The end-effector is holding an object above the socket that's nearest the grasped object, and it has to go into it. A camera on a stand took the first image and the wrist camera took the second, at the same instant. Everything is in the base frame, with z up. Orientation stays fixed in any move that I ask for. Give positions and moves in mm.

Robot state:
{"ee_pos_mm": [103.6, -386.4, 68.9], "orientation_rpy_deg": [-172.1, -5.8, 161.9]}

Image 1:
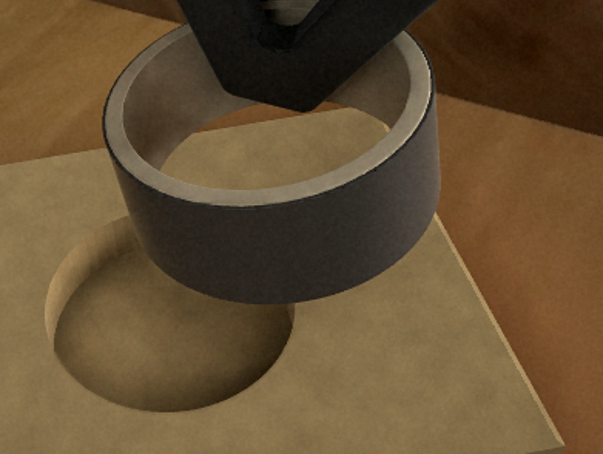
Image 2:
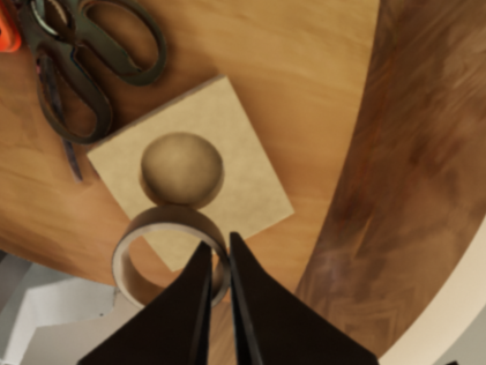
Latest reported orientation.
[-172.1, -5.8, 161.9]
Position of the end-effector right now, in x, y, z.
[103.6, -386.4, 68.9]
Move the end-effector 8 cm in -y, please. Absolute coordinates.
[103.6, -466.4, 68.9]
